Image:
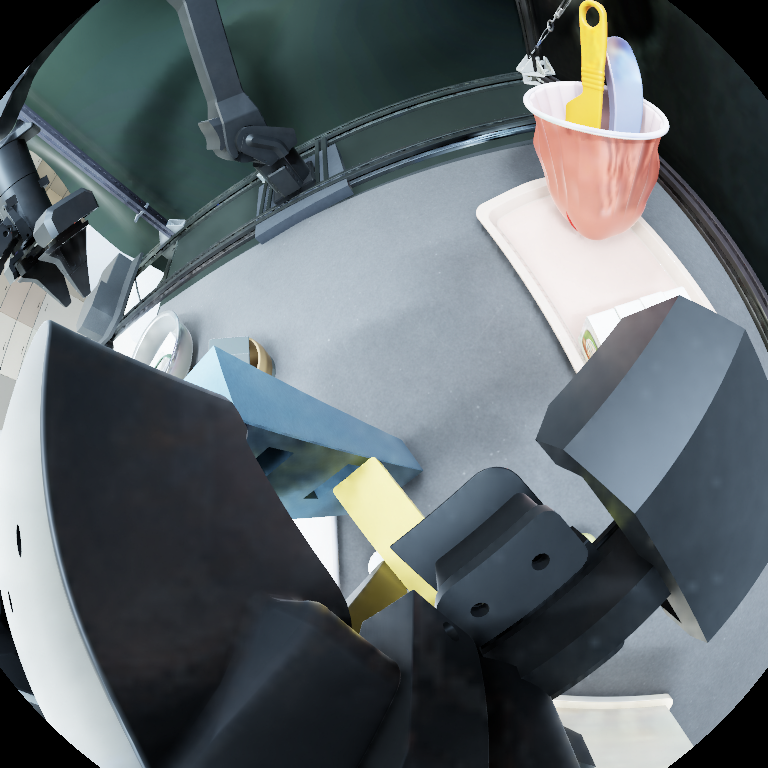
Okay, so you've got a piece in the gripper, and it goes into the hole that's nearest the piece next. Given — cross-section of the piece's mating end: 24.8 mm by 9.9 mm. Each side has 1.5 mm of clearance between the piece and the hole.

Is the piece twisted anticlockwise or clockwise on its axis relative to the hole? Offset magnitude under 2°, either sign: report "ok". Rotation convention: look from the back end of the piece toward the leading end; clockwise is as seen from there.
clockwise
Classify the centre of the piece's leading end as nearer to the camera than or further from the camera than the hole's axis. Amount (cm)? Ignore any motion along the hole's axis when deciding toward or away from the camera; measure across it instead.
further, 0.11 cm
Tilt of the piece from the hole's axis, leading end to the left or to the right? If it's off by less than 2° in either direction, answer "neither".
left
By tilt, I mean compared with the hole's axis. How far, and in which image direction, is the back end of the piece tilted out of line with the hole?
5° to the right
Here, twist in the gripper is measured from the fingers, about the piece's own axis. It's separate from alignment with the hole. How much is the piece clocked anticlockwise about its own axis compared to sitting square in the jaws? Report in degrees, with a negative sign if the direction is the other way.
-9
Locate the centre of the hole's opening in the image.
(332, 482)
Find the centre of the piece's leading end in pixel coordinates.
(355, 473)
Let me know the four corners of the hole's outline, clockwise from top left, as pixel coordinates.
(302, 498), (348, 464), (361, 466), (318, 498)
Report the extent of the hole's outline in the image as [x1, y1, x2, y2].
[302, 464, 361, 498]
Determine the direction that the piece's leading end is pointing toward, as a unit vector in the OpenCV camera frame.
[-0.60, -0.68, 0.42]
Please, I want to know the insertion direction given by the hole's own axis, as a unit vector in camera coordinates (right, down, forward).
[-0.53, -0.71, 0.47]
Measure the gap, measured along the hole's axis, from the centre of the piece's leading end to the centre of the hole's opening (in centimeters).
0.15 cm
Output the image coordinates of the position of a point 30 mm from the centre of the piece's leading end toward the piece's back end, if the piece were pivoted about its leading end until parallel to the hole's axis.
(390, 528)
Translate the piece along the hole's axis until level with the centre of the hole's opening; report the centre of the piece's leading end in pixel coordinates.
(353, 471)
